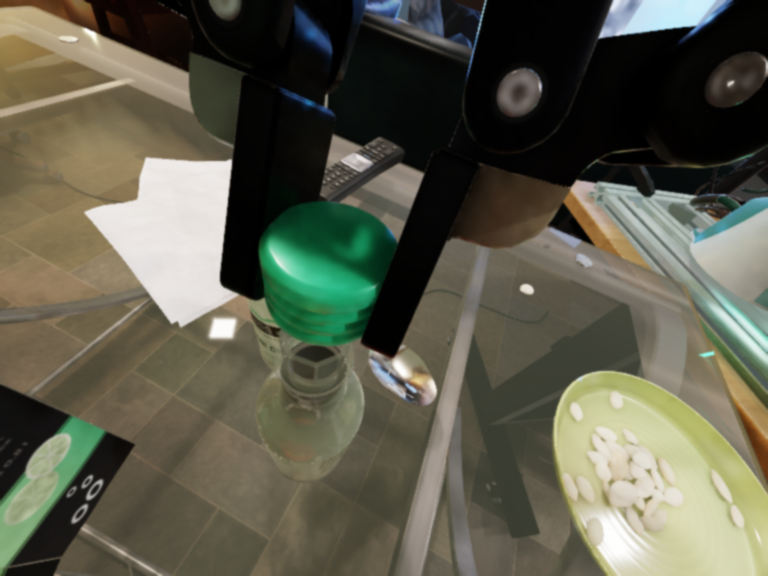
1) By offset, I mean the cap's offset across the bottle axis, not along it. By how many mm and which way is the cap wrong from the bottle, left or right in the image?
2 mm right
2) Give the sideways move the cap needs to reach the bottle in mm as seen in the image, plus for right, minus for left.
-2 mm
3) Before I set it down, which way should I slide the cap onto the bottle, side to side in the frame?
Left
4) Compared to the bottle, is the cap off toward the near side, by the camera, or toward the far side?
Toward the near side, 2 mm.
